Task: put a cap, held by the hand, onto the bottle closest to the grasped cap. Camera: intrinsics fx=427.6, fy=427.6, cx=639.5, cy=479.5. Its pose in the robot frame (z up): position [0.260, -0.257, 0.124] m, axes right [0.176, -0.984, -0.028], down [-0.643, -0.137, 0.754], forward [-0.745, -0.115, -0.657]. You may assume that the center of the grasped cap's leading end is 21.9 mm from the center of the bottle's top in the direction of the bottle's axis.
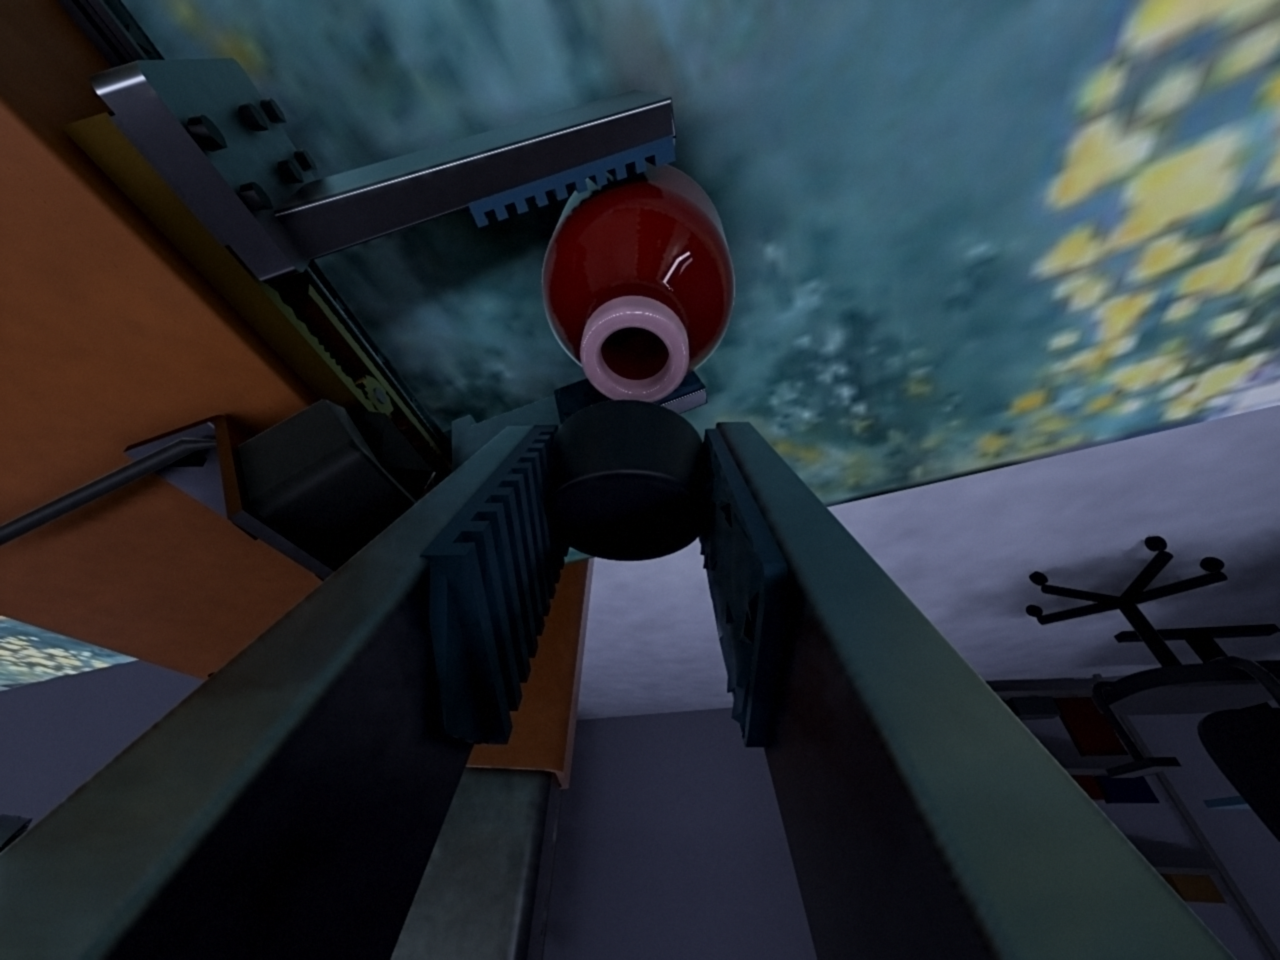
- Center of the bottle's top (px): (633, 362)
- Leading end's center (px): (628, 456)
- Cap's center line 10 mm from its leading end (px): (626, 503)
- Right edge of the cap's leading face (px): (702, 460)
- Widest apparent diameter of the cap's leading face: 151 px
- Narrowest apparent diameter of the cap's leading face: 102 px
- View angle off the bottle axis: 34 degrees
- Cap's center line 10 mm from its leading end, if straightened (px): (625, 502)
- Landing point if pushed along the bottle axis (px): (633, 380)
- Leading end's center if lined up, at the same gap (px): (628, 439)
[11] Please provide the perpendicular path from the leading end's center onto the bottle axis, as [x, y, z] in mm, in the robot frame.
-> [4.1, 0.6, 0.0]
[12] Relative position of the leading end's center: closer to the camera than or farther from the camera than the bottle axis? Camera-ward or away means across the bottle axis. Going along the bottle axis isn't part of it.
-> Farther
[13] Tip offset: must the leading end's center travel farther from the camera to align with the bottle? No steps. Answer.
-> No
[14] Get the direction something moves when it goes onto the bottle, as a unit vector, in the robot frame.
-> [0.00, 0.00, -1.00]
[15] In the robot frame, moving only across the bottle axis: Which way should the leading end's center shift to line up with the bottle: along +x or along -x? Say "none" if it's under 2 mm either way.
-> +x
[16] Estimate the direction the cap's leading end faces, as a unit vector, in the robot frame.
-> [0.03, 0.02, -1.00]
